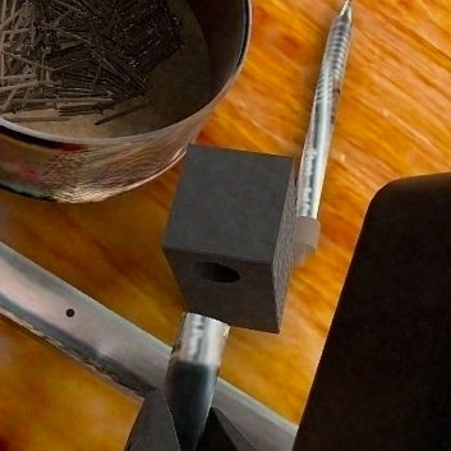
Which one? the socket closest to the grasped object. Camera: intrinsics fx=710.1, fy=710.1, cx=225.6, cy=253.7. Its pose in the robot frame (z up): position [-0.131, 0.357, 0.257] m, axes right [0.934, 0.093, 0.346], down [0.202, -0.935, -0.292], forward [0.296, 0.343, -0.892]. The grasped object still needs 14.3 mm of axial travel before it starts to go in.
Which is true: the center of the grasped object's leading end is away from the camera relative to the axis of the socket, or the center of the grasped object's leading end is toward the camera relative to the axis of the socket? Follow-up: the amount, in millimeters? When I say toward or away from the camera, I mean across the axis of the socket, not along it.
Toward, 2.4 mm
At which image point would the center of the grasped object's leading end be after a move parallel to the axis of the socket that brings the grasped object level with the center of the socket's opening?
(217, 270)
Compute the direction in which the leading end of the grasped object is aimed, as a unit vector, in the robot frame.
[0.10, 0.98, 0.18]
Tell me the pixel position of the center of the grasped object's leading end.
(206, 318)
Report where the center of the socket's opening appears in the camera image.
(215, 272)
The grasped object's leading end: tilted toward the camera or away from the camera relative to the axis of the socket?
Toward
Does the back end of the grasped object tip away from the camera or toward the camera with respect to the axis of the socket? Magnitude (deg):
Away, 10 degrees
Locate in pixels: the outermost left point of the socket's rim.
(189, 266)
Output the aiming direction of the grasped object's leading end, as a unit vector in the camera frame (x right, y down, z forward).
[0.25, -0.95, 0.20]
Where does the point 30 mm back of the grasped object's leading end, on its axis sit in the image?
(176, 431)
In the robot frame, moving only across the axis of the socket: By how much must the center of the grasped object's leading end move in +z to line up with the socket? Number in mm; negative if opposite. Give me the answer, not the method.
-2.5
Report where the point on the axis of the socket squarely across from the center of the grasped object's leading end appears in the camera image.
(203, 321)
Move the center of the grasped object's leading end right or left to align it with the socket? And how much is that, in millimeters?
Left, 0.5 mm
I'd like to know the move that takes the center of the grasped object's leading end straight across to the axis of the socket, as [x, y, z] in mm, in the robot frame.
[0.1, 0.0, -2.5]
